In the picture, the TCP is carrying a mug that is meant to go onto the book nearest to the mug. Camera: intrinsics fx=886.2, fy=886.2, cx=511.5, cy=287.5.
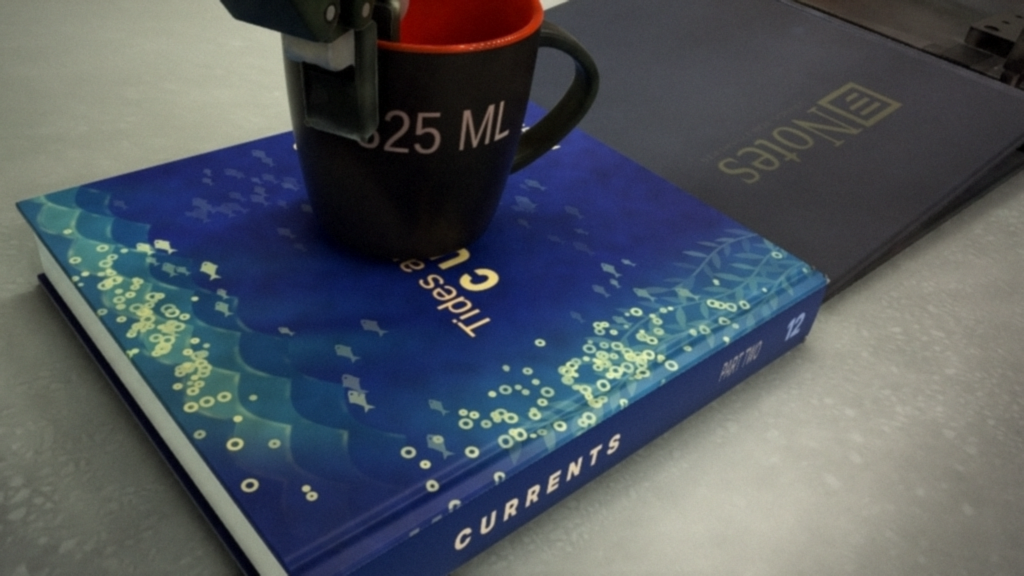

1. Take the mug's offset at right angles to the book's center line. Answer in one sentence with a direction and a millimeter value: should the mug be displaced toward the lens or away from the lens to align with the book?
It should be displaced 14.8 mm toward the lens.
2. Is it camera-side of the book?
No.
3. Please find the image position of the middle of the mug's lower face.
(403, 207)
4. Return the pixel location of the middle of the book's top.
(432, 239)
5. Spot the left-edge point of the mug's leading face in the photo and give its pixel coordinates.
(312, 201)
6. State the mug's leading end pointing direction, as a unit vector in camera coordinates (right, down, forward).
[-0.11, 0.79, 0.61]
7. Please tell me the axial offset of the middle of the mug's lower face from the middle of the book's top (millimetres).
4.6 mm
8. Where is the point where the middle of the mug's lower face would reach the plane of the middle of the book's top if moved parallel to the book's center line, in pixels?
(403, 217)
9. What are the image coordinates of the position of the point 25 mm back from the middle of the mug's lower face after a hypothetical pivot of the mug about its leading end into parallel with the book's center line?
(405, 151)
